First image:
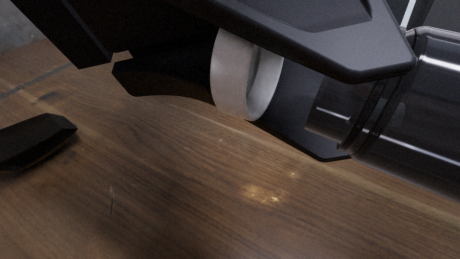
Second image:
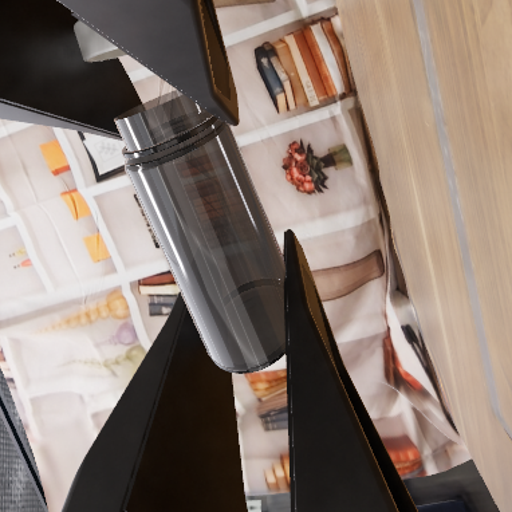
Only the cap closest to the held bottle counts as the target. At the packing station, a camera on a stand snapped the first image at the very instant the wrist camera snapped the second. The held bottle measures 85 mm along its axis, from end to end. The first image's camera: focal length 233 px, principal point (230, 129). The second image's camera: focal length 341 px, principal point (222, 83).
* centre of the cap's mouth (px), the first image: (268, 67)
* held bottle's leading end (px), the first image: (326, 80)
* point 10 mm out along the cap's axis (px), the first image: (299, 74)
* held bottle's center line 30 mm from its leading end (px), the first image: (448, 119)
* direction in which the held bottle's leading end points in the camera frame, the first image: [-0.86, -0.38, 0.33]
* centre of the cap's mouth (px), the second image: (142, 46)
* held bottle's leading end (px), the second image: (159, 100)
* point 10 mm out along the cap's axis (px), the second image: (151, 77)
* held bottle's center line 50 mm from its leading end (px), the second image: (217, 235)
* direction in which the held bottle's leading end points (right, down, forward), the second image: [-0.37, -0.92, -0.11]
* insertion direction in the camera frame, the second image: [-0.28, -0.96, -0.08]
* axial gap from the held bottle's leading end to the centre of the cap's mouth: 17.8 mm
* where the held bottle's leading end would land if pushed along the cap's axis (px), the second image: (142, 46)
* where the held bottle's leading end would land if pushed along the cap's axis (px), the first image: (267, 68)
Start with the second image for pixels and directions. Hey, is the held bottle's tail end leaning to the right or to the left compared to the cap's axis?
right
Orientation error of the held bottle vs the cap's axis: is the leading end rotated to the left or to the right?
left
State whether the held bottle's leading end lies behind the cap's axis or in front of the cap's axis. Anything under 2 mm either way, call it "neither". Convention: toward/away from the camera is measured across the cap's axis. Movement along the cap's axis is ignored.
neither
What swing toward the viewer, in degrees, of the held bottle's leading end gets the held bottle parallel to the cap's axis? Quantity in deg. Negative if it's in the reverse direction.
-1
